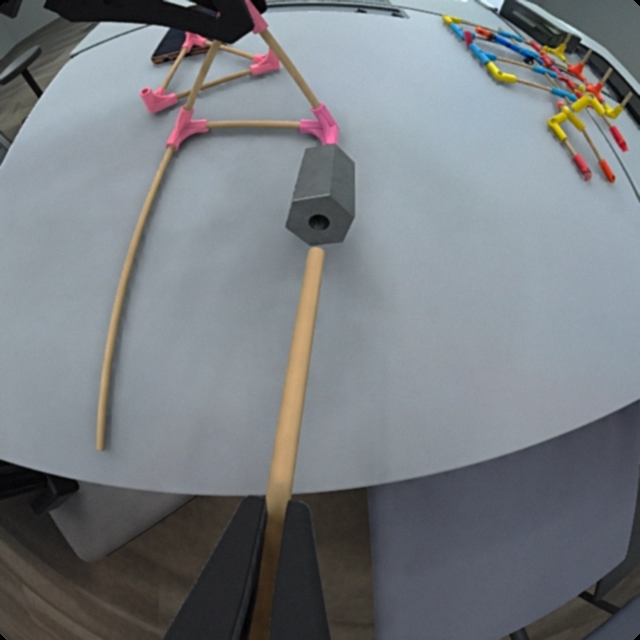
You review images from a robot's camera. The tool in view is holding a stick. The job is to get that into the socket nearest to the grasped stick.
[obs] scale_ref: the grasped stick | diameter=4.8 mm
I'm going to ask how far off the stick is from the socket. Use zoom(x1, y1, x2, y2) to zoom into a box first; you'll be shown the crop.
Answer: zoom(220, 190, 400, 370)
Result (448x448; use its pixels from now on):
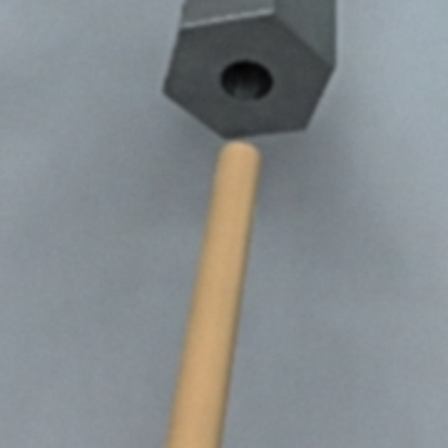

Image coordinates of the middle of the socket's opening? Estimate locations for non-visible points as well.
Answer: [246, 81]

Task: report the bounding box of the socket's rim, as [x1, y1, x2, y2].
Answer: [220, 60, 272, 100]

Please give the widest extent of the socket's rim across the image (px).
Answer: 53

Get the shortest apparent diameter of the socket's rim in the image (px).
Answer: 40

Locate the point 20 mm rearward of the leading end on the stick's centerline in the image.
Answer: [216, 305]

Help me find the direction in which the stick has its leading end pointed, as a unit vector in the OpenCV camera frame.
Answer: [0.11, -0.84, 0.52]

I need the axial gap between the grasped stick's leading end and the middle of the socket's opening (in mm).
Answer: 16.5

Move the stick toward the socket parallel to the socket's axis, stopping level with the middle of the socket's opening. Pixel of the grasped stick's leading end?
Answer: [252, 63]

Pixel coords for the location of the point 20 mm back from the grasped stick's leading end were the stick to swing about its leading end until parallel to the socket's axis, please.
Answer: [223, 306]

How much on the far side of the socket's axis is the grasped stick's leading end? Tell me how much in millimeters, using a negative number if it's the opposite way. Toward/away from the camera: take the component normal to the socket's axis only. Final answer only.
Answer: -3.1

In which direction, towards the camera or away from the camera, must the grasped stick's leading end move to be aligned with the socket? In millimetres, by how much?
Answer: 3.1 mm away

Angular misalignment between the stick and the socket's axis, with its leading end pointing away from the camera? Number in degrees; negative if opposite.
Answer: 0

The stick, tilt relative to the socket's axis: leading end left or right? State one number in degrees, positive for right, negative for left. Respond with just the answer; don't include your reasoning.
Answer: 2

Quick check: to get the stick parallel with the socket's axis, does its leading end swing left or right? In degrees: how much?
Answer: 2° left
